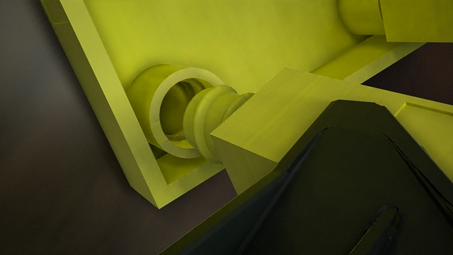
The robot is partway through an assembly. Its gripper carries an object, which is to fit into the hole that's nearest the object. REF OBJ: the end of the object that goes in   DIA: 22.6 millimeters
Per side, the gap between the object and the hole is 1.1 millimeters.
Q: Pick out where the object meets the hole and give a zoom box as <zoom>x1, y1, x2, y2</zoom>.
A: <zoom>90, 0, 340, 250</zoom>
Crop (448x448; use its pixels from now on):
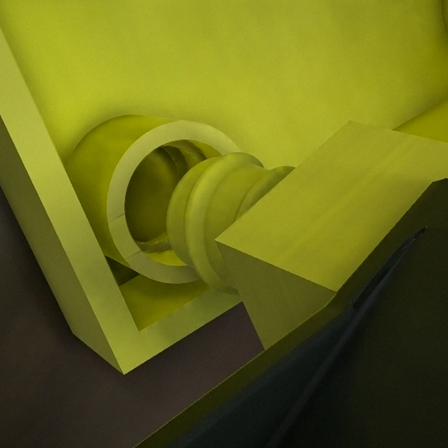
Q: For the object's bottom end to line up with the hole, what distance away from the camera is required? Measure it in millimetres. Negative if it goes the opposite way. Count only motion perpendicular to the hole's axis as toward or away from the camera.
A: 2.8
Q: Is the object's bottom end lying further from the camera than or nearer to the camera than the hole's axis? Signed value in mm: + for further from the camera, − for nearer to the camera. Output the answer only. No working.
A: -2.8
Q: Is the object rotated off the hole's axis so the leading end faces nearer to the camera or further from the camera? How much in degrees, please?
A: 13° nearer
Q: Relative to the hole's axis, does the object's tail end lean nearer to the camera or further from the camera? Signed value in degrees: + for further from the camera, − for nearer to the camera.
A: 13
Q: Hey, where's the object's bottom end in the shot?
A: x=211, y=212
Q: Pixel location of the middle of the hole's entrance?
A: x=183, y=203
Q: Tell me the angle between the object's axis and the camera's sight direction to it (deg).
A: 43
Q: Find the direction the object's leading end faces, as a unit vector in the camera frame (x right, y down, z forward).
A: [-0.66, -0.26, 0.71]
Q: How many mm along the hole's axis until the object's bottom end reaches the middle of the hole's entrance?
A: 16.5 mm
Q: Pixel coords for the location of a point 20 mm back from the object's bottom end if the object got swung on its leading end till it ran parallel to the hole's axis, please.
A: x=271, y=231
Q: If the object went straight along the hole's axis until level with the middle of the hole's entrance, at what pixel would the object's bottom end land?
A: x=171, y=199
